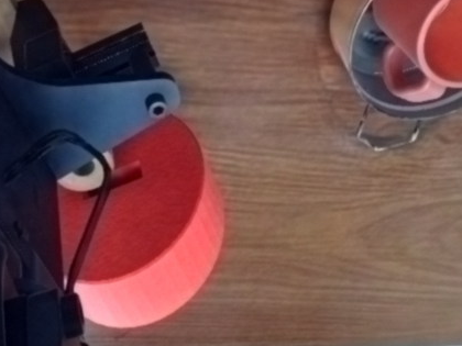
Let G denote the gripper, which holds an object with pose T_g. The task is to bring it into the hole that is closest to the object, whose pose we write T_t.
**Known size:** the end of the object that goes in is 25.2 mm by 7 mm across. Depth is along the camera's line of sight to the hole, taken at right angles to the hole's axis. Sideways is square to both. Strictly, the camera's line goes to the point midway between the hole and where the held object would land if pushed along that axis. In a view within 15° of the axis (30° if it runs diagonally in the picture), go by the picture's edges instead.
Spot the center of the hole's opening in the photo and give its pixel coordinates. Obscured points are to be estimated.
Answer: [111, 180]
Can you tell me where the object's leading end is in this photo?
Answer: [95, 181]
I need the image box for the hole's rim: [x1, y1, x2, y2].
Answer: [81, 160, 142, 200]
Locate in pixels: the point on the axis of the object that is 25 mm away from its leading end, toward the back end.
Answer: [70, 139]
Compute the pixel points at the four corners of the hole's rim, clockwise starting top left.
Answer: [81, 182], [138, 160], [142, 177], [83, 200]
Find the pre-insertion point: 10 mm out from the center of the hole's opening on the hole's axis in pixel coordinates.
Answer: [102, 163]
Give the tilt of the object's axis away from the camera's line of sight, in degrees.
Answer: 45
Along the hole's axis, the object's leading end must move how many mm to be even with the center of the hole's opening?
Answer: 4.7 mm
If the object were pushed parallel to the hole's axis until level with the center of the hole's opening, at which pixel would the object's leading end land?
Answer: [99, 189]
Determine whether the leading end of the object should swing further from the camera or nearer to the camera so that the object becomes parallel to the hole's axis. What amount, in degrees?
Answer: 1° further
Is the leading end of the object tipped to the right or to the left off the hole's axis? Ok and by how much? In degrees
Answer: 1° right
